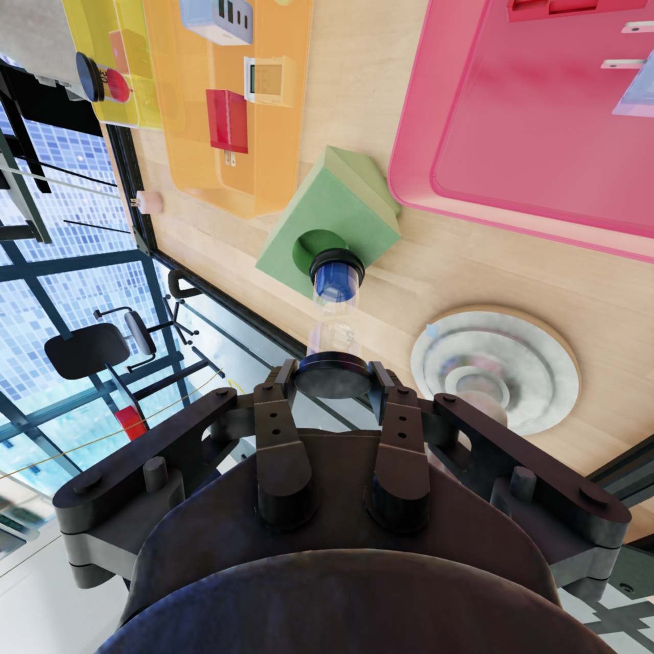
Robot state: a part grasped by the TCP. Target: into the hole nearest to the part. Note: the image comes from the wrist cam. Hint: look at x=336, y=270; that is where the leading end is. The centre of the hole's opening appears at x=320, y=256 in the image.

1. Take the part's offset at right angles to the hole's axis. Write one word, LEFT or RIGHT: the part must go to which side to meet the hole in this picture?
LEFT

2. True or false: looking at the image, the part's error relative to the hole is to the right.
True

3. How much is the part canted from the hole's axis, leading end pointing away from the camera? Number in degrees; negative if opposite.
-4

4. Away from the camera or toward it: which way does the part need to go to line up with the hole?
toward

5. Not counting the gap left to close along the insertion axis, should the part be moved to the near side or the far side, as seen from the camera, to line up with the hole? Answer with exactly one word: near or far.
near
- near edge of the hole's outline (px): x=321, y=229
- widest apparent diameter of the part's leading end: 55 px
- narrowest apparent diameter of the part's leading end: 43 px
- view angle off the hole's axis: 34°
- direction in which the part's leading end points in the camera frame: [0.05, -0.81, 0.59]
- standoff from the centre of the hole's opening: 8 mm
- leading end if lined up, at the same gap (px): x=320, y=262
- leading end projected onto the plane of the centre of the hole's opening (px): x=337, y=264
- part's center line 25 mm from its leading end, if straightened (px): x=336, y=290
